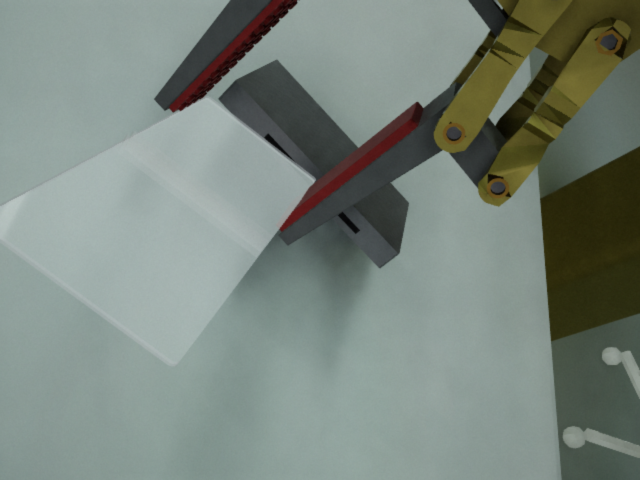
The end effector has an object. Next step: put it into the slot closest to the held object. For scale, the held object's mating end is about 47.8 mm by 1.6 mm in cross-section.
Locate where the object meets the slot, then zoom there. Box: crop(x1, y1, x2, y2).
crop(30, 0, 420, 390)
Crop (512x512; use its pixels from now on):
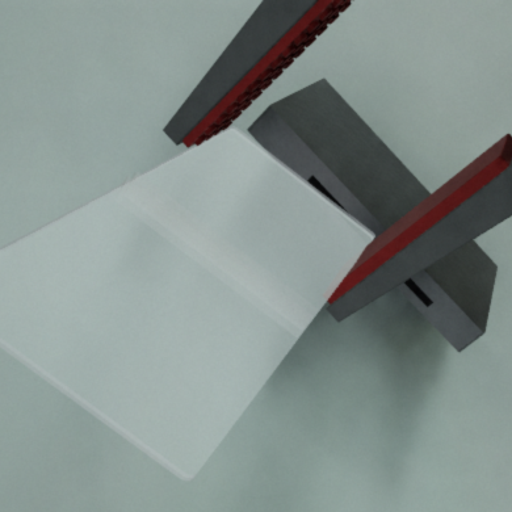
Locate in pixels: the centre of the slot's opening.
x=371, y=242
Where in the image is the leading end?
x=304, y=182
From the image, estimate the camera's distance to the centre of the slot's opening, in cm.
22.4 cm
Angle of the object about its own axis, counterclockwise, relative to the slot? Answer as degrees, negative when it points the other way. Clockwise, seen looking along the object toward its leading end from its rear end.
10
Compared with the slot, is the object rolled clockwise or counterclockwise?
counterclockwise
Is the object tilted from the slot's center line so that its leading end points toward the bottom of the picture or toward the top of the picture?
up
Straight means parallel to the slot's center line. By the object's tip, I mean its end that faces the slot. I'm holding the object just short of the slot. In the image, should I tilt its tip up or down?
Down
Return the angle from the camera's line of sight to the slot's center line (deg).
22
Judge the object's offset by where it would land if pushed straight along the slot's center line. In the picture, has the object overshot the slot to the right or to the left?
It has overshot to the left.
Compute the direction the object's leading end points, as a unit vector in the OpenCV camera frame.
[0.24, -0.42, 0.88]
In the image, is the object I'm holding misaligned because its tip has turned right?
Yes
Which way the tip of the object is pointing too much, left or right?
It points too much to the right.
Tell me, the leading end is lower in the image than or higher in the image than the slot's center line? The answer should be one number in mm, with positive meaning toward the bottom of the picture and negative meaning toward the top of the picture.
-16.7
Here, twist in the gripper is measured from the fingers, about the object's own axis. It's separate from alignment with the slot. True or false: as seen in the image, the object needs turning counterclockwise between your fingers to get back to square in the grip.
False
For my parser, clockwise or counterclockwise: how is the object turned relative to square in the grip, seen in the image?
counterclockwise
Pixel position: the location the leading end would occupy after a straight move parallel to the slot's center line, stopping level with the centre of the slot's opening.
x=307, y=180
